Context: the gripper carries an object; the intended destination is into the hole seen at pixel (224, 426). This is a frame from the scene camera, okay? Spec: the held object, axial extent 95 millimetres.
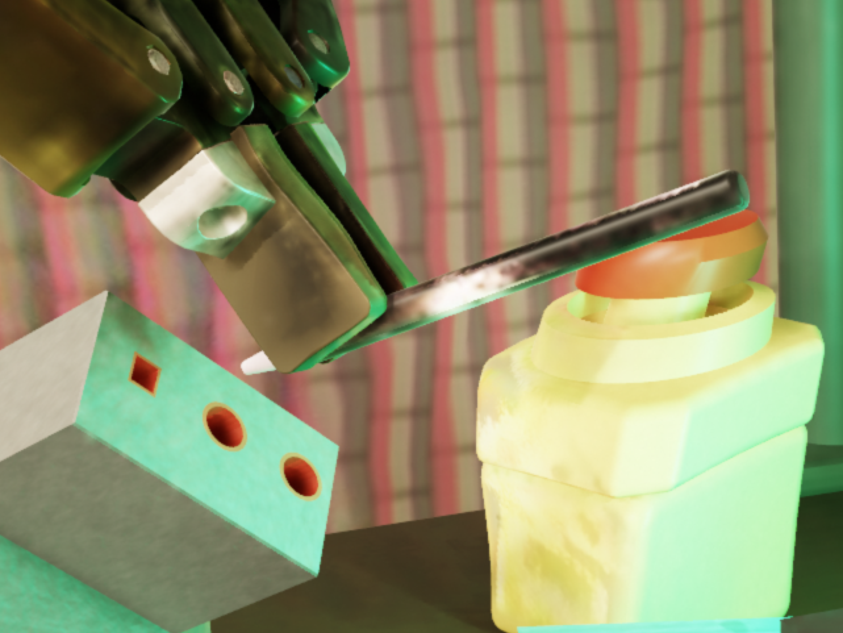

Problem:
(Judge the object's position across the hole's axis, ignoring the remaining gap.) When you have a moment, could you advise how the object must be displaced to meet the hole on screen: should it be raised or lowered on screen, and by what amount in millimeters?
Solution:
Lowered, 8 mm

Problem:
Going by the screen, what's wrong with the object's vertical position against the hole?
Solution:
It's high

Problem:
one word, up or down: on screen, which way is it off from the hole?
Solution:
up

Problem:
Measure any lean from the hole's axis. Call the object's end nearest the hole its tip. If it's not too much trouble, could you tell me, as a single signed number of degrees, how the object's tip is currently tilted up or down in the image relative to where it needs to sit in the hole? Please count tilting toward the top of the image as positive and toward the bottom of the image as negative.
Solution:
+6°

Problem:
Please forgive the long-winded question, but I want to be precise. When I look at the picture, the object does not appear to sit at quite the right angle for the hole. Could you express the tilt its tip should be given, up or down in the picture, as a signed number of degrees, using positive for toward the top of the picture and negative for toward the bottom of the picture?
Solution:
-6°

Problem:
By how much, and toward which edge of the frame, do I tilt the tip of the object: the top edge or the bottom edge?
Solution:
6° toward the bottom edge

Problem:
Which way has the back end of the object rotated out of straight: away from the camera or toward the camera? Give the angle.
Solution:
Away from the camera, 12°

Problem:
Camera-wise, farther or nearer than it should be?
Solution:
Nearer
